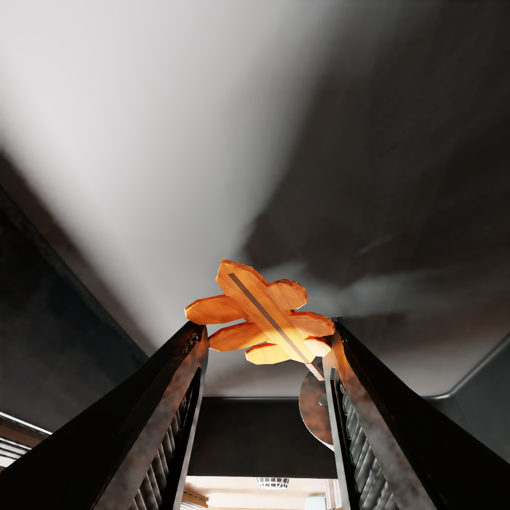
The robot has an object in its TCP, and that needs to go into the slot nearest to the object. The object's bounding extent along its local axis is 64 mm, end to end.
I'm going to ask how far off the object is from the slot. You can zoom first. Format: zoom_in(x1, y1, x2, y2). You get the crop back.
zoom_in(230, 280, 390, 440)
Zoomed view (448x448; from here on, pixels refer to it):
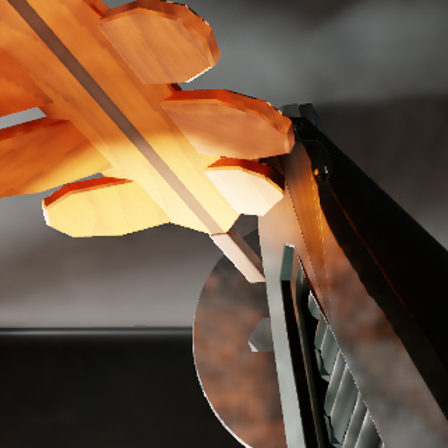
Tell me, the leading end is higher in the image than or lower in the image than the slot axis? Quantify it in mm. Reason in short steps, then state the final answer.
Leading end at (258, 274), slot at (307, 332)
Gap along the axis ≈ 5.0 mm
Pushed straight in, it lands at (269, 288)
Its miss has a component of 48.7 px toward the top of the picture
Scale that way ≈ 8.33 px/mm
Offset = 48.7 / 8.33 = 5.8 mm
So: 5.8 mm higher
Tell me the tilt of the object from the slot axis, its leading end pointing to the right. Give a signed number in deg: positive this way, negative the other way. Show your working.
Leading end at (258, 274)
50 mm back along its center line: (63, 47)
If it were straight, that would be at (95, 74)
The difference has a component of 34.6 px to the left
At about 10.63 px/mm, that's 34.6 / 10.63 = 3.3 mm
Its rear end leans asin(3.3 / 50) = 4° that way, so its leading end points to the right
So: +4
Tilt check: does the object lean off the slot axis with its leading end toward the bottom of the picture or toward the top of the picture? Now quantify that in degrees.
5° down
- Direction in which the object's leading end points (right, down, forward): [0.48, 0.64, 0.60]
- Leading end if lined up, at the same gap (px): (296, 319)
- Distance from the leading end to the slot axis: 7.0 mm
